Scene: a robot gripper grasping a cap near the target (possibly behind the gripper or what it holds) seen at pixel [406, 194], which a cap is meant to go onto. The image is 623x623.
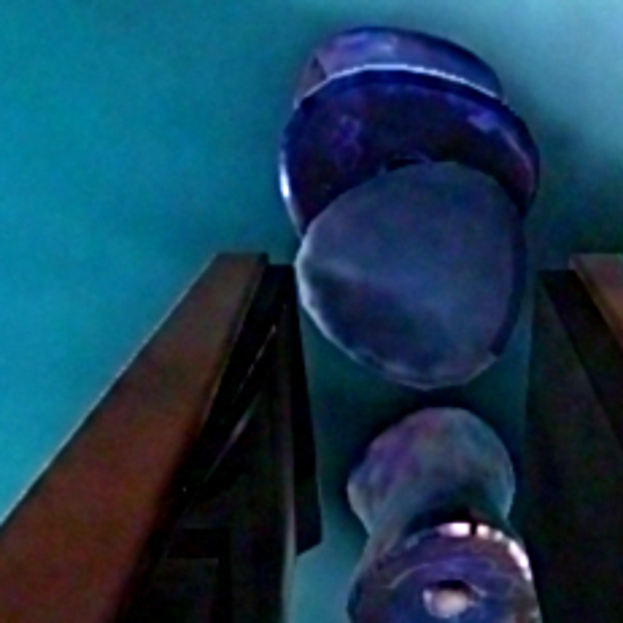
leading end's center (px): (417, 272)
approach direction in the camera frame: [-0.05, -0.39, 0.92]
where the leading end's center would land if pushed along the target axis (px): (415, 255)
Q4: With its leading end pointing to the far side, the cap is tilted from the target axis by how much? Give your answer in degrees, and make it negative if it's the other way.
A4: 16
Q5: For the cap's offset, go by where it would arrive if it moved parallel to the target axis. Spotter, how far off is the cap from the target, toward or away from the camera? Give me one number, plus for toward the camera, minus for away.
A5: -6.2 mm
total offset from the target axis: 6.2 mm
